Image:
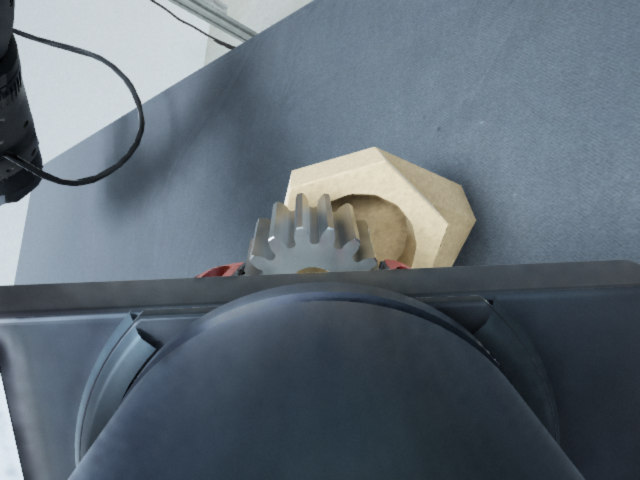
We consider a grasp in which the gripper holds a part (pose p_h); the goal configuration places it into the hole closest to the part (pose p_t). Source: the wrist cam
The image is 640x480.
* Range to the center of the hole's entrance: 17.0 cm
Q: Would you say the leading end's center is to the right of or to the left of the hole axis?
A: Left
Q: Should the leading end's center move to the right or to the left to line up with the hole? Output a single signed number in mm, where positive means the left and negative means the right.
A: -17
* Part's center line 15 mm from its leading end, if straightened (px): (312, 266)
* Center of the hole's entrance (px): (358, 249)
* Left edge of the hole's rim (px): (300, 259)
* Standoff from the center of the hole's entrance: 8 mm
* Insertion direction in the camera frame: [-0.03, -0.37, 0.93]
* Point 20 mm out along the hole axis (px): (365, 273)
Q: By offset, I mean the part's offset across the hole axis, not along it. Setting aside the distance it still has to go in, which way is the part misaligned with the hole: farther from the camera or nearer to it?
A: Nearer
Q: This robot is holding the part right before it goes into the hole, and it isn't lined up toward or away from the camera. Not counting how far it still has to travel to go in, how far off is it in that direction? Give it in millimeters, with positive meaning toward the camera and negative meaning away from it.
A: +7 mm
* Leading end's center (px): (311, 247)
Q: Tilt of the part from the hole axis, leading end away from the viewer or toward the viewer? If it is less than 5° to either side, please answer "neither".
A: Toward
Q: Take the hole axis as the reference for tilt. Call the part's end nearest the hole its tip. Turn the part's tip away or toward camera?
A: away
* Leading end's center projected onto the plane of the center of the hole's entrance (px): (311, 239)
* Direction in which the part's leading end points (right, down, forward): [-0.03, -0.48, 0.88]
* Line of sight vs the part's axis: 30°
